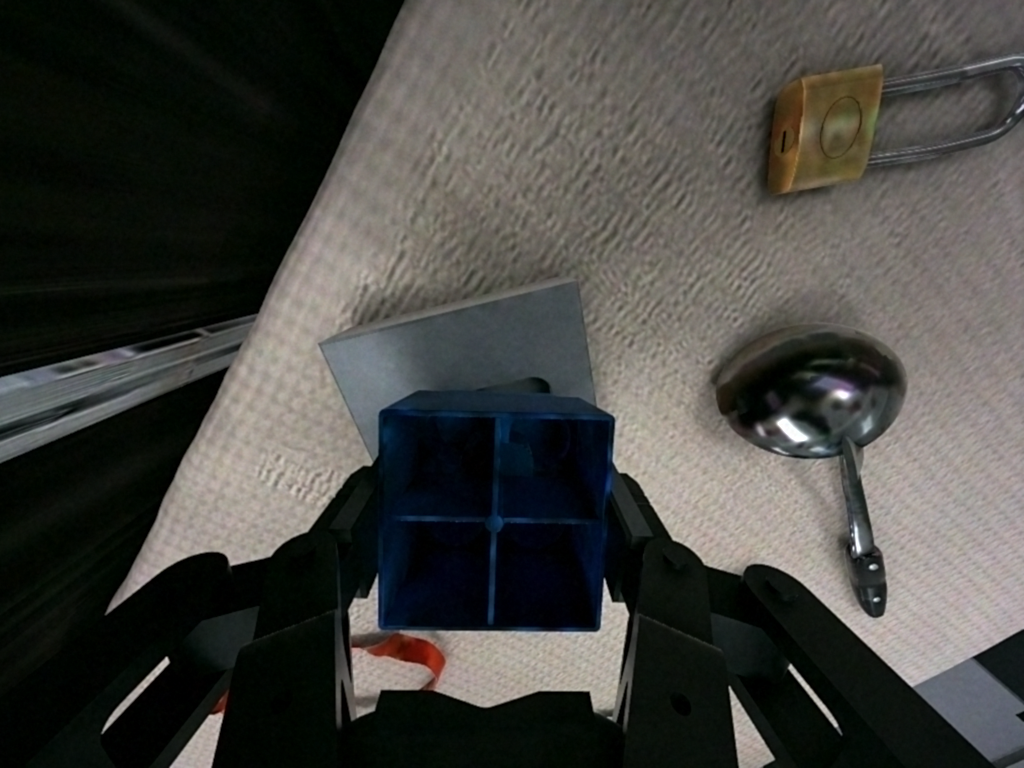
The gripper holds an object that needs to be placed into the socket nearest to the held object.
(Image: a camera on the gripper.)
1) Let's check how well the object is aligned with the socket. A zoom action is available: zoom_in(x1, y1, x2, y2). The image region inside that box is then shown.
zoom_in(290, 310, 630, 650)
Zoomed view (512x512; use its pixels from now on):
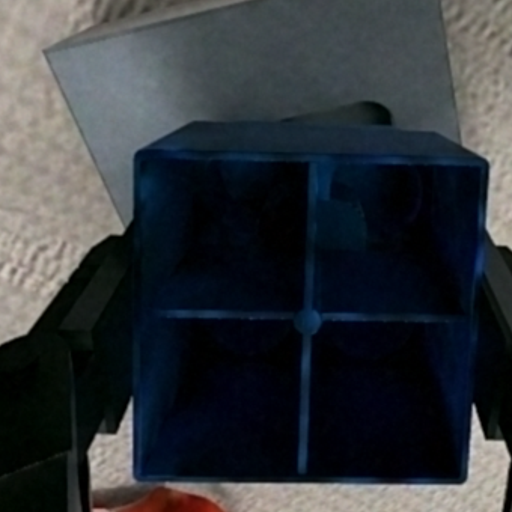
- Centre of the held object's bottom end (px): [312, 225]
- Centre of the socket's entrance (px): [313, 206]
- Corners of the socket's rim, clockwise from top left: [188, 140], [389, 94], [424, 264], [248, 300]
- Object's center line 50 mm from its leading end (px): [308, 308]
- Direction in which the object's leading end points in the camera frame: [-0.03, -0.09, 1.00]
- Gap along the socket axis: 10.0 mm
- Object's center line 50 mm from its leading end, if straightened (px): [309, 370]
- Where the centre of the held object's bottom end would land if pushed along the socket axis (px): [312, 206]
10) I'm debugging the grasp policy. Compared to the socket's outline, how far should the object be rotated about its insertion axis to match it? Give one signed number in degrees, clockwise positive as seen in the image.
-16°
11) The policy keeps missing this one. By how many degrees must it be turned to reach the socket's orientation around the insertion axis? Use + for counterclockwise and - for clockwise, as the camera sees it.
16°
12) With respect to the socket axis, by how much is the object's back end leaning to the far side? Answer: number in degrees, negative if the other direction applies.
-16
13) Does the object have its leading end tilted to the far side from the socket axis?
Yes
